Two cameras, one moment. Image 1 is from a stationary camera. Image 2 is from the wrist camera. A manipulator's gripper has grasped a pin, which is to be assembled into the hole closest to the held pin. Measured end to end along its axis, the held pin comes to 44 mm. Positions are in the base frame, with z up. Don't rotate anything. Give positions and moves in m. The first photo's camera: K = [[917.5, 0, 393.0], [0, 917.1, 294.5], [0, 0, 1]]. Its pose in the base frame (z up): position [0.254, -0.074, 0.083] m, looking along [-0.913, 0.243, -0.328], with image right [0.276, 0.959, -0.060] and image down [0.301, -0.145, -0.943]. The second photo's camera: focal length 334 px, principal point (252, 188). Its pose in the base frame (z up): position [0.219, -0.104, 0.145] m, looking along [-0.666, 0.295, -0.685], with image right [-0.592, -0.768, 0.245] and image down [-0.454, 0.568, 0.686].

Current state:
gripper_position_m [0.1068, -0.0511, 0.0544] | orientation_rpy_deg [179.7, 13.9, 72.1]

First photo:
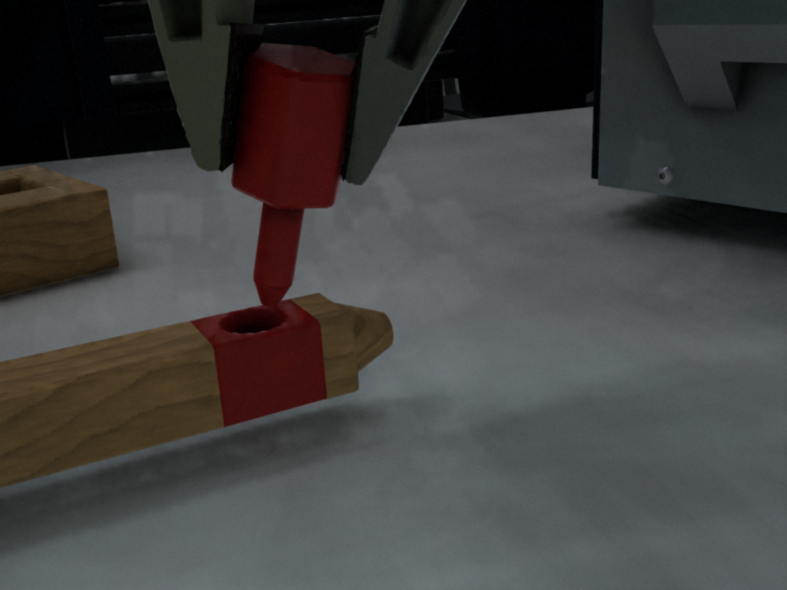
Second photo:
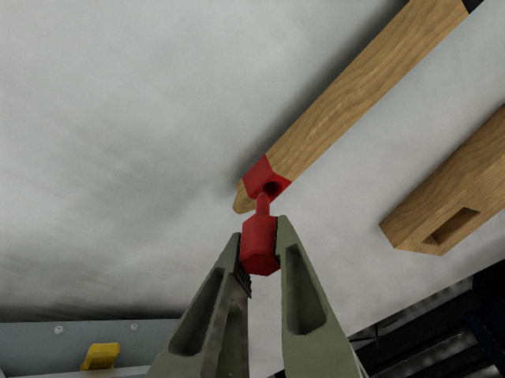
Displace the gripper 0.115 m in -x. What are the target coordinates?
[-0.0082, -0.0511, 0.0544]
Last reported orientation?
[179.7, 13.9, 72.1]
